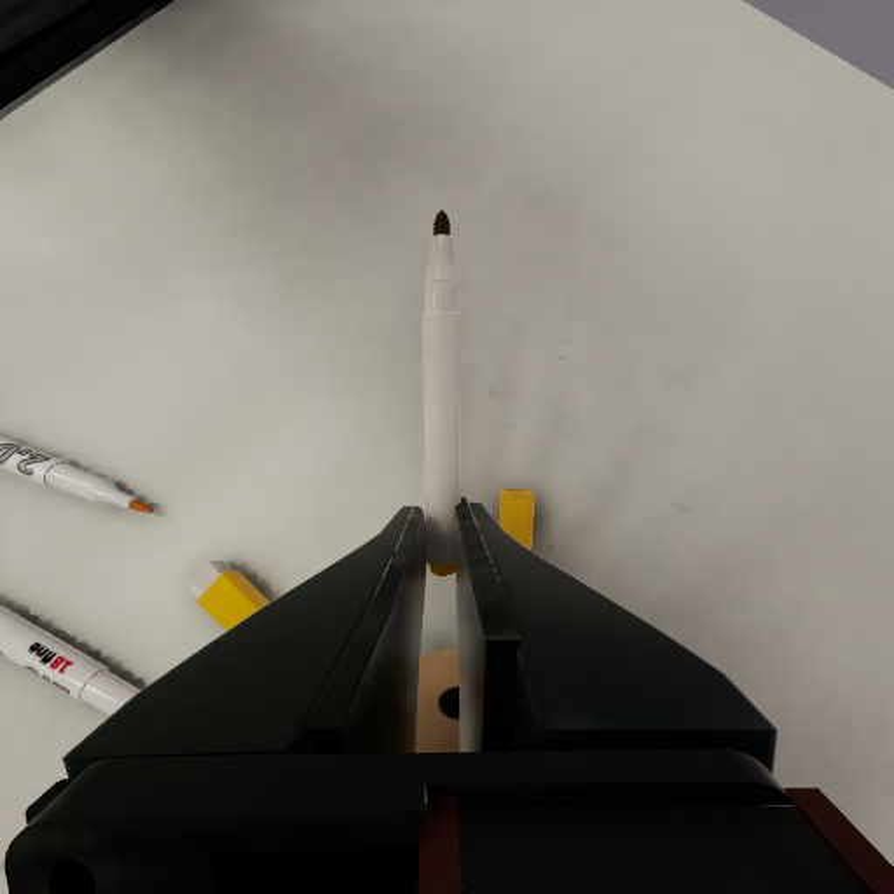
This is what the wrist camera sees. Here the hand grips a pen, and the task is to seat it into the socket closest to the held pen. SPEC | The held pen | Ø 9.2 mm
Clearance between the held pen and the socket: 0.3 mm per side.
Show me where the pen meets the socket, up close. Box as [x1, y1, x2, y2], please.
[290, 450, 650, 810]
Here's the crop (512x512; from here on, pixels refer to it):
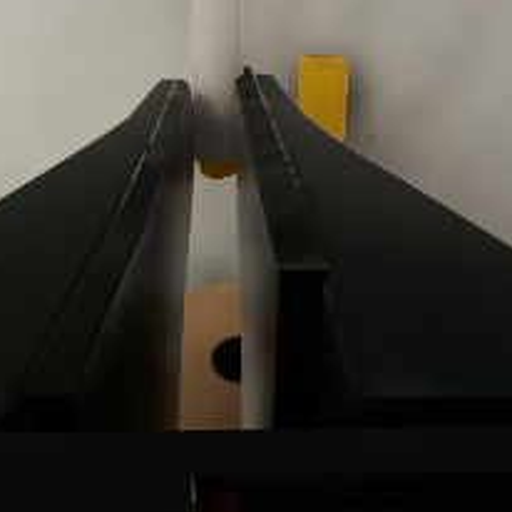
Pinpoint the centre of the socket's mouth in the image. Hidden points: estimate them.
(239, 358)
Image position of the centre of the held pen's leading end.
(218, 170)
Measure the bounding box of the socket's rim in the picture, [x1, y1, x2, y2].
[214, 338, 265, 380]
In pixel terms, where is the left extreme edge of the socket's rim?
(213, 358)
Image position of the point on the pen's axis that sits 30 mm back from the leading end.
(217, 19)
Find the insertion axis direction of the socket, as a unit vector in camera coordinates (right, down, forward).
[0.01, 0.98, 0.22]
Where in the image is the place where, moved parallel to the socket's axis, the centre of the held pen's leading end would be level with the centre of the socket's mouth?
(221, 325)
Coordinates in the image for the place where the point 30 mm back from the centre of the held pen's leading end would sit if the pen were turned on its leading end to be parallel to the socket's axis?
(215, 18)
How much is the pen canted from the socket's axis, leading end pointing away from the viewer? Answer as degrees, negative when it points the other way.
2
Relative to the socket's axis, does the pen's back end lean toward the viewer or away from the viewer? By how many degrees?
Toward, 2 degrees
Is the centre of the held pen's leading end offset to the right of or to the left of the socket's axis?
Left
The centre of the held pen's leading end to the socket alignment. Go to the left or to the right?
Right
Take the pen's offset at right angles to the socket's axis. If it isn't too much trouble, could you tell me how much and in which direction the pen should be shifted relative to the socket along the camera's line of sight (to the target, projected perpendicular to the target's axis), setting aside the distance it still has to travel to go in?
8 mm toward the camera
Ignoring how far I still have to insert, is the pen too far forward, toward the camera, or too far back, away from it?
It's too far back.
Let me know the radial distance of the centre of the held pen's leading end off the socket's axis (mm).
9 mm
